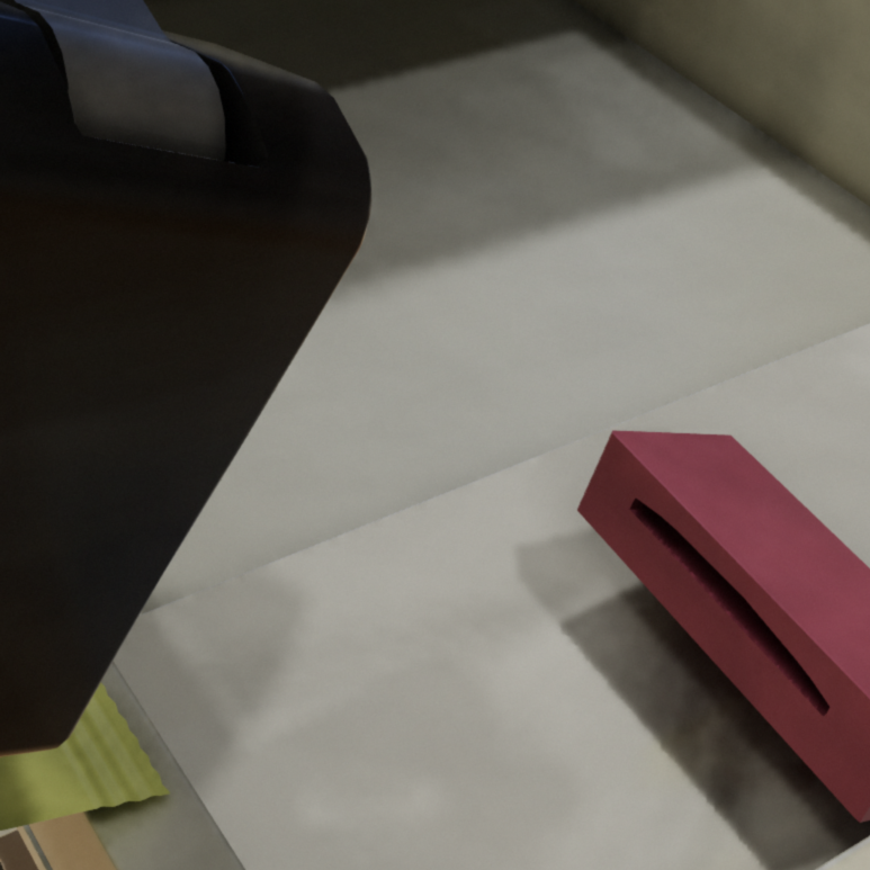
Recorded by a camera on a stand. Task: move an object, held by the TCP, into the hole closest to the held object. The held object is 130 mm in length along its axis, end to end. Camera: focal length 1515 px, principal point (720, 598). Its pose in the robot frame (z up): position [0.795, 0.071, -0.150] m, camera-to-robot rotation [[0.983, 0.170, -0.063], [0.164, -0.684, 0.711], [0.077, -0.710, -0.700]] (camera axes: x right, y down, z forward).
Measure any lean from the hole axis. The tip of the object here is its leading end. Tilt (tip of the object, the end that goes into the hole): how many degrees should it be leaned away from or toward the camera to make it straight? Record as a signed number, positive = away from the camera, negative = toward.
-3°
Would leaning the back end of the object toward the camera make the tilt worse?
Yes
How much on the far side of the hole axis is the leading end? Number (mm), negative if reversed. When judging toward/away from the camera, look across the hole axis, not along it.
0
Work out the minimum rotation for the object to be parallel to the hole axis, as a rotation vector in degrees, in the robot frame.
[0, -1, -3]
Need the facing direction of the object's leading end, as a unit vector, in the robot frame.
[0.60, 0.68, -0.42]
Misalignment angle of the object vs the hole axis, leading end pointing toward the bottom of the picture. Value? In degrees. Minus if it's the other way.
-1
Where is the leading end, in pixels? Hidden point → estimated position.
(75, 639)
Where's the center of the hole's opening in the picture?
(726, 596)
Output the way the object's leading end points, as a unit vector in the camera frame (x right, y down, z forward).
[0.67, -0.07, 0.74]
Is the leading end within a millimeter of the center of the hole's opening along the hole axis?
no
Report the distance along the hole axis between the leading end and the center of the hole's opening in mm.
119 mm
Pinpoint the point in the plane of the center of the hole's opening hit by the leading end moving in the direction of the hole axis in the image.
(726, 595)
